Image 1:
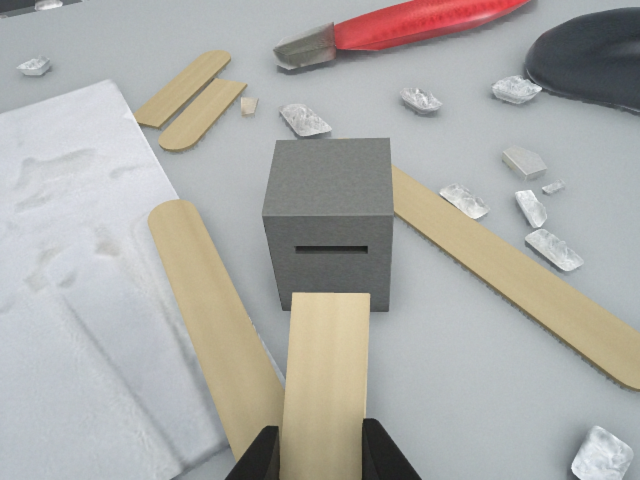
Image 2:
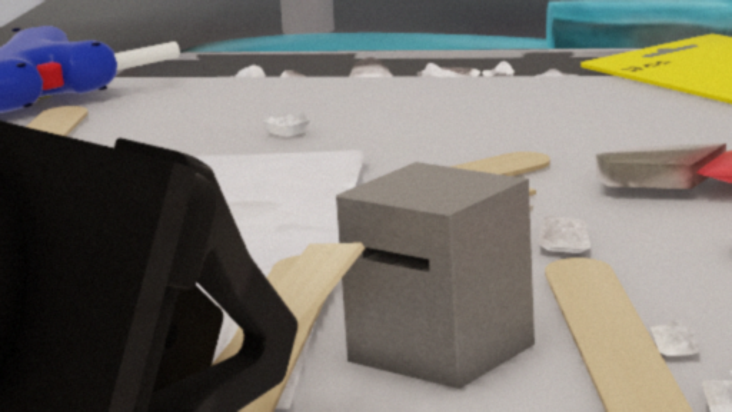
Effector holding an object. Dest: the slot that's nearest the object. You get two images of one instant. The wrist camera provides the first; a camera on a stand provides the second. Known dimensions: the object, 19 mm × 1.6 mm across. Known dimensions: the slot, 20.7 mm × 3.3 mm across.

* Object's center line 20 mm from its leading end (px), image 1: (325,380)
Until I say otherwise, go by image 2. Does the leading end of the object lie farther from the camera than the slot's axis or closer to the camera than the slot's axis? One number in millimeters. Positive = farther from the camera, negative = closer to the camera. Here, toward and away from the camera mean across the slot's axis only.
-6.3
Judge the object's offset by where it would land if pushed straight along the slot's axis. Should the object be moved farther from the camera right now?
Yes
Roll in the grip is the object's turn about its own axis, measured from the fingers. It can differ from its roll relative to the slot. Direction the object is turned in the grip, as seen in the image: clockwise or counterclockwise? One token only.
counterclockwise
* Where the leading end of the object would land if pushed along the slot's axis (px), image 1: (334,223)
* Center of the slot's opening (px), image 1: (331,249)
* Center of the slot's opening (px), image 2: (395,259)
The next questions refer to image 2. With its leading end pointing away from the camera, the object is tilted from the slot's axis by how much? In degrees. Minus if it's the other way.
-16
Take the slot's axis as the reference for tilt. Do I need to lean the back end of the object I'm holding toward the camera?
Yes.
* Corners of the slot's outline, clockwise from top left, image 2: (361,246), (429,259), (429,272), (362,259)
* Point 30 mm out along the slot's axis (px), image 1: (325,341)
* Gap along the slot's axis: 23.3 mm
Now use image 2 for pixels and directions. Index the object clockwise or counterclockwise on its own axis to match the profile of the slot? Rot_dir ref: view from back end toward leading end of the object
Clockwise
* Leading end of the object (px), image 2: (336,245)
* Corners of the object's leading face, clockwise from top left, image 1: (292,292), (368,293), (370,294), (295,293)
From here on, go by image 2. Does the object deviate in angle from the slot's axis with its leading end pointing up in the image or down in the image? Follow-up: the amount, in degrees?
24° up
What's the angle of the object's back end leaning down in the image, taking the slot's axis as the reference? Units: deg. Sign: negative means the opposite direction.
24
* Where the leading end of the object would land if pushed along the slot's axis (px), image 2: (397,218)
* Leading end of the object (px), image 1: (330,293)
